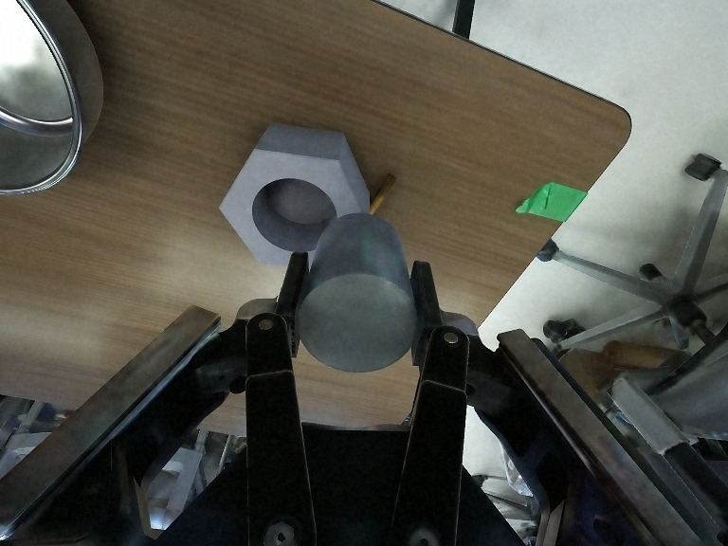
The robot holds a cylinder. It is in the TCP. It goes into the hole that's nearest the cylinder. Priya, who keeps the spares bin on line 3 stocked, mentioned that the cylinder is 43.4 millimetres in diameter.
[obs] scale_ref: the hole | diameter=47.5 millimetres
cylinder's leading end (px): (360, 253)
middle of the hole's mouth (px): (295, 217)
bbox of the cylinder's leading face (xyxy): [316, 212, 403, 290]
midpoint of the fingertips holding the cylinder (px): (359, 273)
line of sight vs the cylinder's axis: 25.1°
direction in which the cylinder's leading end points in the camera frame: [0.00, -0.47, 0.88]
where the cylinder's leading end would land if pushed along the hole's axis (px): (361, 222)
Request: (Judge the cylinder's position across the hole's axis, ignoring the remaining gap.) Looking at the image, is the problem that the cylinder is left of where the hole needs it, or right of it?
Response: It's right of it.
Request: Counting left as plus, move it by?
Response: 37 mm
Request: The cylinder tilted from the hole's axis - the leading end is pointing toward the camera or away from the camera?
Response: away
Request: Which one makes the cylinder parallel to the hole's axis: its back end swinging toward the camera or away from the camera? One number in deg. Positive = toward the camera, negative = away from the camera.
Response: -11.2
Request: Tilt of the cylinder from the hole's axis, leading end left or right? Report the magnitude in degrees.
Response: right, 1.7°
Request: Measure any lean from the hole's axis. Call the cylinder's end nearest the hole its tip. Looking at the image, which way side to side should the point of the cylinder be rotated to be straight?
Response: Left
